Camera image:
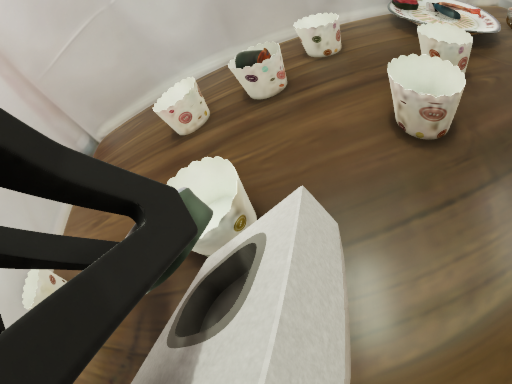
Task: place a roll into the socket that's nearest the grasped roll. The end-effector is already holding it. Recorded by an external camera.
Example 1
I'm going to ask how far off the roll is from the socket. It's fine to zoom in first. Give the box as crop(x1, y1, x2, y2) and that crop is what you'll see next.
crop(120, 164, 340, 384)
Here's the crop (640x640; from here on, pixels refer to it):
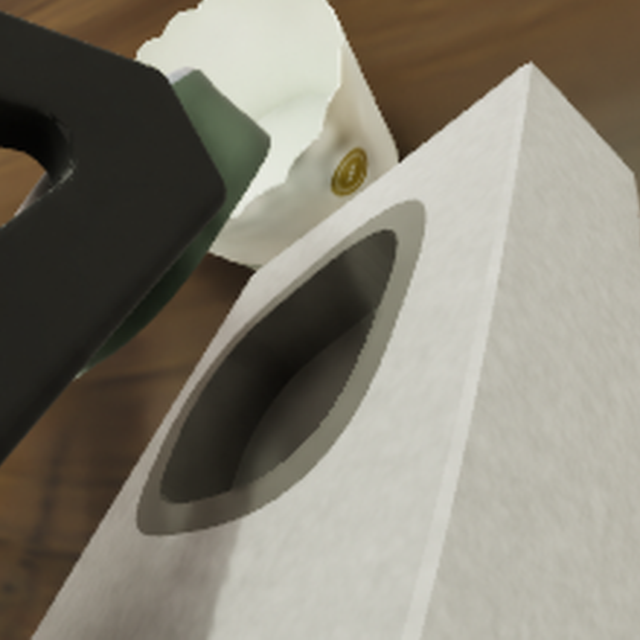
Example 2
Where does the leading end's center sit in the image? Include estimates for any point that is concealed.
x=164, y=264
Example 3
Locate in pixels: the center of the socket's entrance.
x=274, y=367
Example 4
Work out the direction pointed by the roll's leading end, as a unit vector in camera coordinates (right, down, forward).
[0.69, 0.69, 0.20]
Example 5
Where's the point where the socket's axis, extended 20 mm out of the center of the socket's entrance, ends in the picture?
x=138, y=249
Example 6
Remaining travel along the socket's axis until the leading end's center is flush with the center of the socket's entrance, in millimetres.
16.7 mm
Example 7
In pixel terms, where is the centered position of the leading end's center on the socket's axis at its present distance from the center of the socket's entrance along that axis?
x=160, y=270
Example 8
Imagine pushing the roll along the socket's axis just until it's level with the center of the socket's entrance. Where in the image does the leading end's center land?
x=275, y=360
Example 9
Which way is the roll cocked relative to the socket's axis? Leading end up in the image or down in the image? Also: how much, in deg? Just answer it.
up, 1 degree
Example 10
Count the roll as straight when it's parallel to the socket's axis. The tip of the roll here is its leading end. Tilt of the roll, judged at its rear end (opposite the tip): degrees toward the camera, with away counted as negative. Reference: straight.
3°
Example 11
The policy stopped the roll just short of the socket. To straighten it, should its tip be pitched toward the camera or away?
Its tip should be pitched toward the camera.
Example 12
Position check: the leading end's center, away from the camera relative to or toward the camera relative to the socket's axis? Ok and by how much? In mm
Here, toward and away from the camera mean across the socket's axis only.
away, 1.3 mm
